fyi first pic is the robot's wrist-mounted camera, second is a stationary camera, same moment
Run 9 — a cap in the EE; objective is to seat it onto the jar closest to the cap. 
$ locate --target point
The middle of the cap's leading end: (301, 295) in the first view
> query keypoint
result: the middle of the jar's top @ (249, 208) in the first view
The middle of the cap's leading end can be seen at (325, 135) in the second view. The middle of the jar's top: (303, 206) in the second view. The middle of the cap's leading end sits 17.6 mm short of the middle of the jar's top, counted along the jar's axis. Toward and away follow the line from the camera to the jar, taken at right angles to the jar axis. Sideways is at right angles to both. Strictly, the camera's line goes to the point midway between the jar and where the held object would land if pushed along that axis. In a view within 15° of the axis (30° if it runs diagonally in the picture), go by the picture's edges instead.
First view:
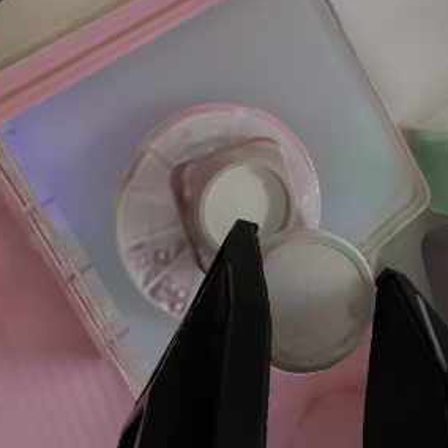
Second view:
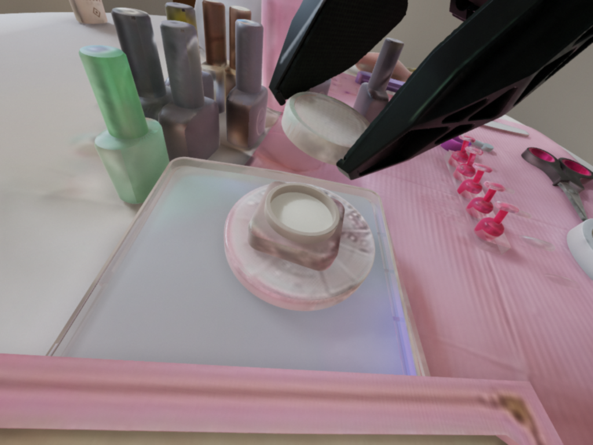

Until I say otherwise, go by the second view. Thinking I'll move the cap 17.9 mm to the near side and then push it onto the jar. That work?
No. Tilt the cap's rear end 7.9° left and 2.5° to the far side, pivoting on its leading end. Then make that move, and slide it straight on.
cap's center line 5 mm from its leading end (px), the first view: (307, 302)
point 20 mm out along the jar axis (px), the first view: (281, 221)
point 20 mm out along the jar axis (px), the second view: (317, 156)
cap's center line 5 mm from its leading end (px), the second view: (331, 122)
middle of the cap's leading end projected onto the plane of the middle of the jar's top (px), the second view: (313, 177)
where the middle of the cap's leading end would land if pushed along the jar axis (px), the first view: (270, 275)
